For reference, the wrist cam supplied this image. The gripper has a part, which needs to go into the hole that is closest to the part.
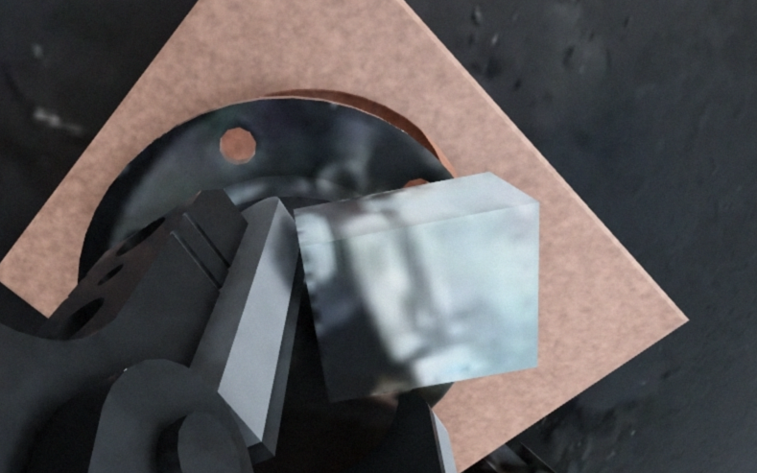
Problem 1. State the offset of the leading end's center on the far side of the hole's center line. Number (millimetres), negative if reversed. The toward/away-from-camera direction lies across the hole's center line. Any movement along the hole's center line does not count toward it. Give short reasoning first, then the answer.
Leading end at [284, 301], hole at [306, 260]
Gap along the axis ≈ 28.6 mm
Pushed straight in, it lands at [293, 246]
Its miss has a component of 12.1 px closer to the camera
Scale that way ≈ 4.12 px/mm
Offset = 12.1 / 4.12 = 2.9 mm
Answer: -2.9
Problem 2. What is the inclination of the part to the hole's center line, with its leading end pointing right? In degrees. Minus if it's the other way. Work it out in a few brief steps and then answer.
Leading end at [284, 301]
30 mm back along its center line: [292, 403]
If it were straight, that would be at [267, 401]
The difference has a component of 24.7 px right
At about 7.73 px/mm, that's 24.7 / 7.73 = 3.2 mm
Its tail end leans asin(3.2 / 30) = 6° that way, so its leading end points left
Answer: -6
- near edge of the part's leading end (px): [308, 96]
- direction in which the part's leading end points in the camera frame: [-0.03, -0.42, 0.91]
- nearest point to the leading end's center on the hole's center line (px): [301, 318]
